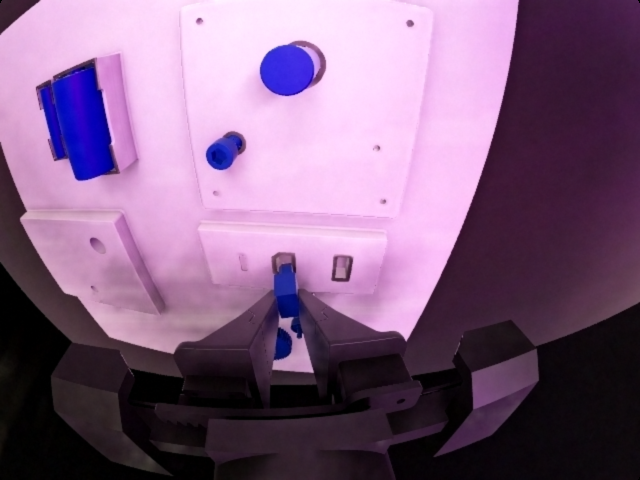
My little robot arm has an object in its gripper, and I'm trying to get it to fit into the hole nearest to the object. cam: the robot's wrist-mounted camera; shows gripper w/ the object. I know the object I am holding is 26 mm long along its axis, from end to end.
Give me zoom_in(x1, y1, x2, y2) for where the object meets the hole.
zoom_in(220, 220, 320, 320)
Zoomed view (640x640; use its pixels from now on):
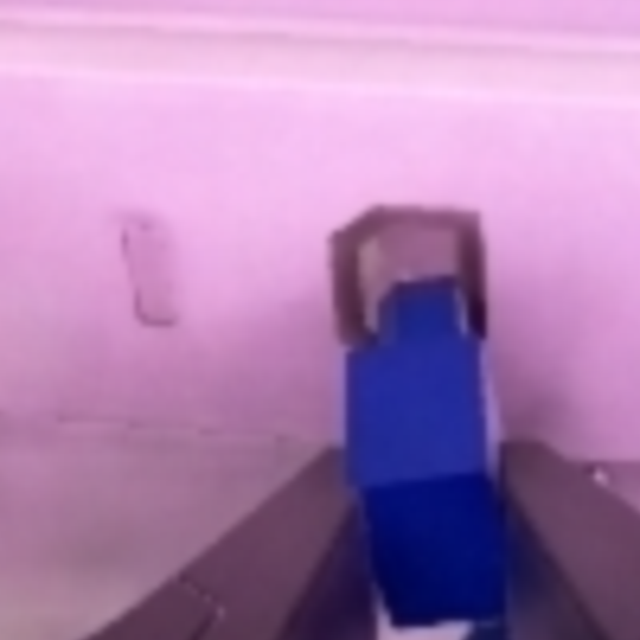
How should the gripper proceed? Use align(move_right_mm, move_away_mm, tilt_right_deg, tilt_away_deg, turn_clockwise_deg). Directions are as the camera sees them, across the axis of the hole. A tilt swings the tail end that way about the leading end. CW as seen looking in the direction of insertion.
align(-2.8, 0.7, -8, 2, 0)
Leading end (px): (429, 340)
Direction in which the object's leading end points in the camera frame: [-0.12, -0.62, 0.78]
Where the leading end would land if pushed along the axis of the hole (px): (437, 294)
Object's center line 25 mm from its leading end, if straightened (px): (397, 544)
